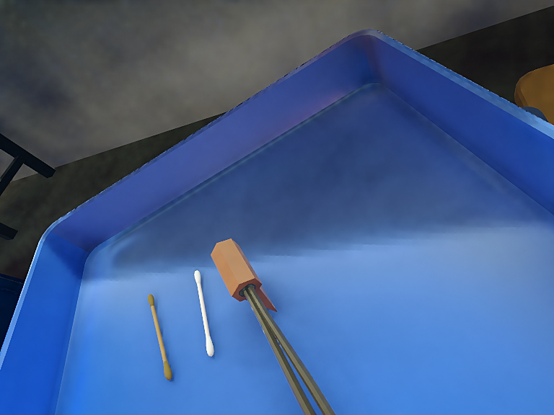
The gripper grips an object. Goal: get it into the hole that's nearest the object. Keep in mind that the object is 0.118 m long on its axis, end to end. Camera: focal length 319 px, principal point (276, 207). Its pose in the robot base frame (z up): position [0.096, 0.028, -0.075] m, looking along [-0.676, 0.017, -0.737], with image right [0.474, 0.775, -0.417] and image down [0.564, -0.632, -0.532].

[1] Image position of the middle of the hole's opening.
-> (247, 290)

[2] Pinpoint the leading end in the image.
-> (248, 290)

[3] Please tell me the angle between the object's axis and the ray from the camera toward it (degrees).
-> 59 degrees

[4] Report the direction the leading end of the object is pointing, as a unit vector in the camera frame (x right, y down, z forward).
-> [-0.49, -0.59, 0.64]

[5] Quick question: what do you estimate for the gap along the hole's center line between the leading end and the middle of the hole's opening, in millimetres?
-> 1.0 mm

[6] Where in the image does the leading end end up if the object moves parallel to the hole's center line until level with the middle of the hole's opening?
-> (247, 289)

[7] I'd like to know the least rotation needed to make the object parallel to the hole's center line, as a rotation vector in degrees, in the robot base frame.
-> [0, -3, 0]

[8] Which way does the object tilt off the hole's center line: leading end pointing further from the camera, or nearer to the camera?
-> Nearer

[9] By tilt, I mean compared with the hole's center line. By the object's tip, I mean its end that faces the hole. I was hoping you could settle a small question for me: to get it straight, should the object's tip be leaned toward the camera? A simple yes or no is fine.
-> No

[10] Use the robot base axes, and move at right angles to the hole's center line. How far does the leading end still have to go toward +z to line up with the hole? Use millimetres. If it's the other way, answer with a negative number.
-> -0.2

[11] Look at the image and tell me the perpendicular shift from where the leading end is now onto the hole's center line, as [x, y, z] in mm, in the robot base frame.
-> [0.0, -0.6, -0.2]

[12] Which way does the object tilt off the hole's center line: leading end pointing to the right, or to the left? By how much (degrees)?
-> 0 degrees

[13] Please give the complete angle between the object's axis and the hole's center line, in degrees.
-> 3 degrees
